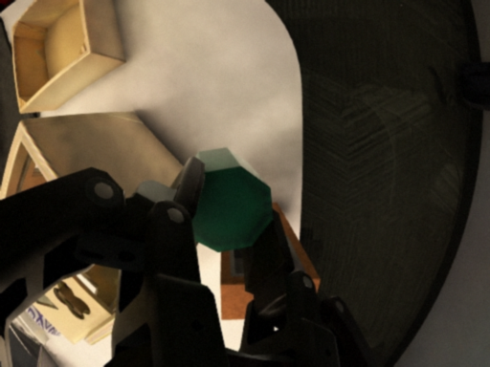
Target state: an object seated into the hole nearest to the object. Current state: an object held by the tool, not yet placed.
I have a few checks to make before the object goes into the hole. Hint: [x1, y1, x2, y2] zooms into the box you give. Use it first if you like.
[30, 77, 320, 367]
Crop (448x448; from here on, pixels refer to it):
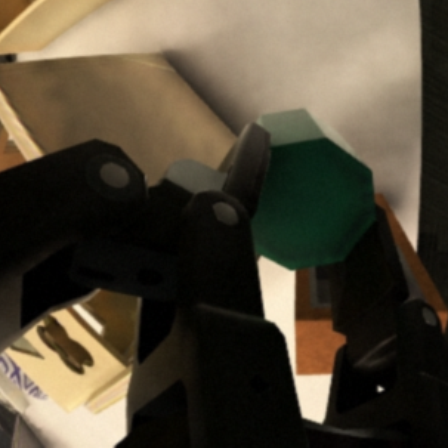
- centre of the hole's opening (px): [361, 272]
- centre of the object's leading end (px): [307, 232]
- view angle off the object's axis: 58.7 deg
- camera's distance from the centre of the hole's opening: 15.7 cm
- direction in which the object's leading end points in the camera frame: [0.10, 0.93, 0.36]
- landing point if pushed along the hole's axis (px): [307, 300]
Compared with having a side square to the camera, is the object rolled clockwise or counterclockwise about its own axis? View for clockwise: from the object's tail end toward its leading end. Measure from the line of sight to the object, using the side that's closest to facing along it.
counterclockwise
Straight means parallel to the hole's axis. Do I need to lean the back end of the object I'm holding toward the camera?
No.
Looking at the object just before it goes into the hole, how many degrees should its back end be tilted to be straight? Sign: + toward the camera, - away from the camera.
-5.0°
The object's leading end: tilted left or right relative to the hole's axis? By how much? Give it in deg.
right, 7.5 deg
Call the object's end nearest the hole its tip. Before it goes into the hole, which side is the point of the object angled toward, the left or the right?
It's angled toward the right.
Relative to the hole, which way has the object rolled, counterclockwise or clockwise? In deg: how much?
counterclockwise, 7.2 deg
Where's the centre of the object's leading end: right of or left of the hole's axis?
left
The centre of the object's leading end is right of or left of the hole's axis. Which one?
left
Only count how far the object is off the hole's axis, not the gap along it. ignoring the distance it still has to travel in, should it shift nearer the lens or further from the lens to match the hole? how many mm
further from the lens, 22 mm
